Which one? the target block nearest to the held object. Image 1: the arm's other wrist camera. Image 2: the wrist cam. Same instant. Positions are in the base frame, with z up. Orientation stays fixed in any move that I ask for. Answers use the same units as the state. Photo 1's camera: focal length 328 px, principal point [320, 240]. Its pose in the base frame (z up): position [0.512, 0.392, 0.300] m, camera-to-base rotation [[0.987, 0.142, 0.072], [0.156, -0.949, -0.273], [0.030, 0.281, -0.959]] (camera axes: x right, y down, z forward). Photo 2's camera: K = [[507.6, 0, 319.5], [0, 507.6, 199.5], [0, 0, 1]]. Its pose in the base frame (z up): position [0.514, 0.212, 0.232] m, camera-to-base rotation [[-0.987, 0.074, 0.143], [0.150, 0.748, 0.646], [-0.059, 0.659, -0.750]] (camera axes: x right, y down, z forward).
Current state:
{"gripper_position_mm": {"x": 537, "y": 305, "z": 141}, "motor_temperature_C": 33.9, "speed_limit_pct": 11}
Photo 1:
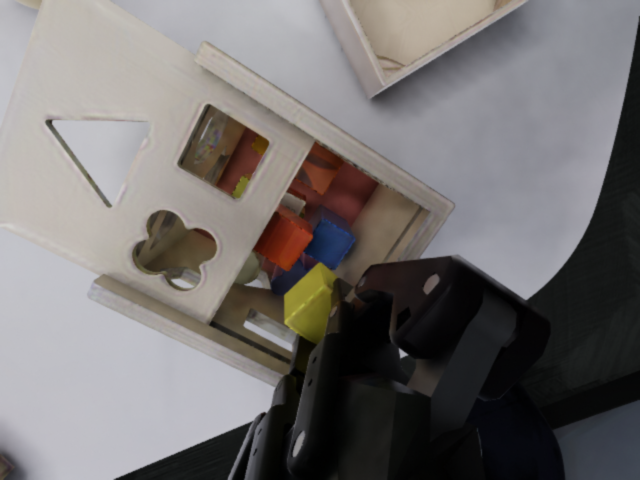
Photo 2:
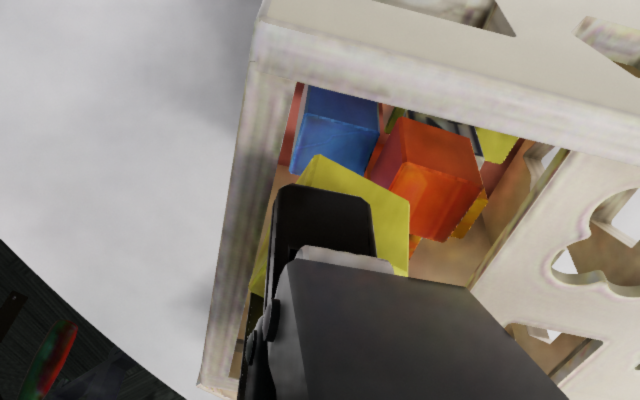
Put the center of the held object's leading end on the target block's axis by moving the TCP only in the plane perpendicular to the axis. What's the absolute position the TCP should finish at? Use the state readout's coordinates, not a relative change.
{"x": 543, "y": 321, "z": 141}

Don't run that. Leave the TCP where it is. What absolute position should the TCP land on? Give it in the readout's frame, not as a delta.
{"x": 537, "y": 305, "z": 141}
